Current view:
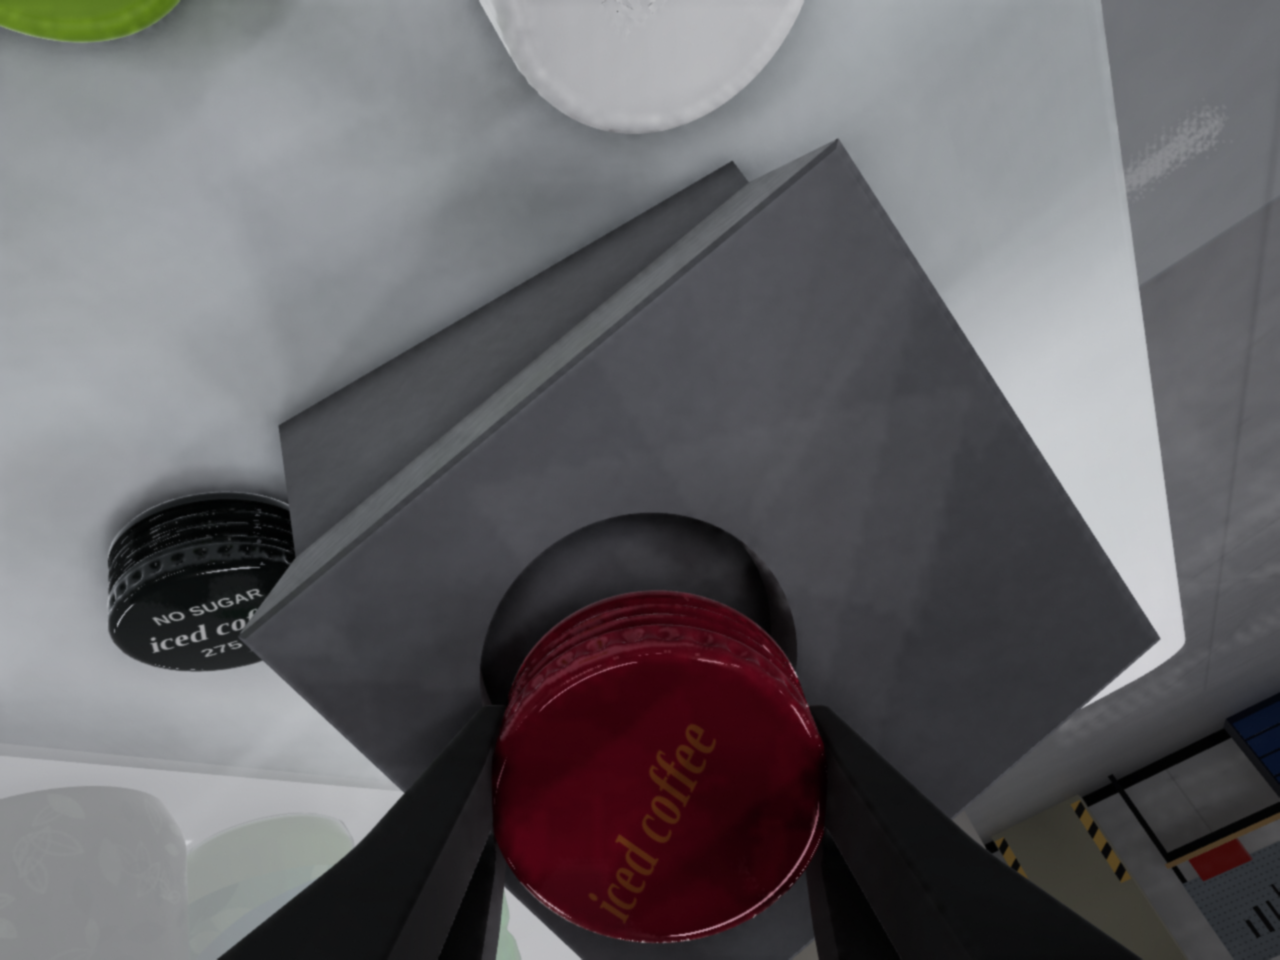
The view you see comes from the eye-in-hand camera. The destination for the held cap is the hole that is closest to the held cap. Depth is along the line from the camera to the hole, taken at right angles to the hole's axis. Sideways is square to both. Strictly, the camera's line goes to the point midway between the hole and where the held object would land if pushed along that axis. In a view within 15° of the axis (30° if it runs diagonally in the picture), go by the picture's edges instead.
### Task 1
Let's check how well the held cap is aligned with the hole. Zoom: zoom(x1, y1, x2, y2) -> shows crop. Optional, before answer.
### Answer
zoom(220, 220, 960, 960)
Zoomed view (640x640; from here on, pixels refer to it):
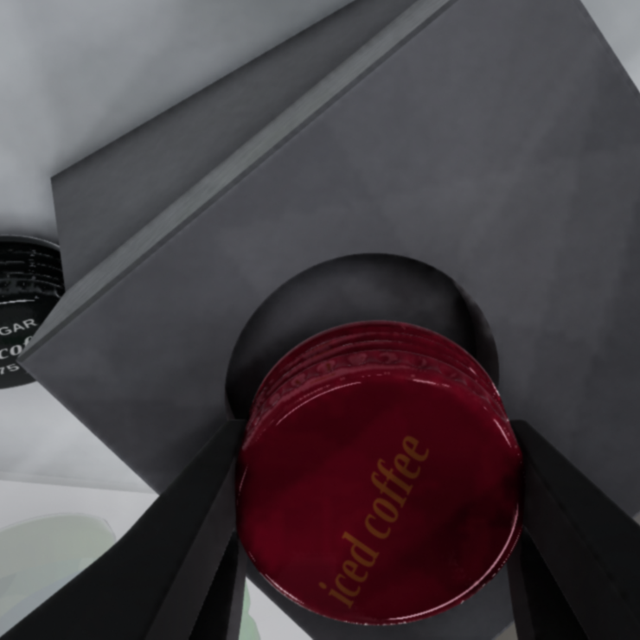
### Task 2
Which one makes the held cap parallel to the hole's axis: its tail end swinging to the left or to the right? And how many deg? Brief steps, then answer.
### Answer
Leading end at x=376, y=436
10 mm back along its center line: x=378, y=475
If it were straight, that would be at x=392, y=470
The difference has a component of 14.3 px to the left
At about 7.4 px/mm, that's 14.3 / 7.4 = 1.9 mm
Its tail end leans asin(1.9 / 10) = 11° that way, so its leading end points to the right
Answer: right, 11°
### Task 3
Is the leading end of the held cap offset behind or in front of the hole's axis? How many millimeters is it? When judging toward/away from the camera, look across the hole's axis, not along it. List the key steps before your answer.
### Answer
Leading end at x=376, y=436, hole at x=366, y=389
Gap along the axis ≈ 5.2 mm
Pushed straight in, it lands at x=369, y=420
Its miss has a component of 29.0 px away from the viewer
Scale that way ≈ 5.85 px/mm
Offset = 29.0 / 5.85 = 5.0 mm
Answer: behind, 5.0 mm
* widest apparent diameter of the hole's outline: 281 px
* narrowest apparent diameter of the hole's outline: 255 px
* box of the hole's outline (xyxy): [225, 253, 498, 517]
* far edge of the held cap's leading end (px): x=424, y=536
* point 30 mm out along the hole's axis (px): x=418, y=494
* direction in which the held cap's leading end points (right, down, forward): [-0.01, -0.25, 0.97]
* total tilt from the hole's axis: 11°
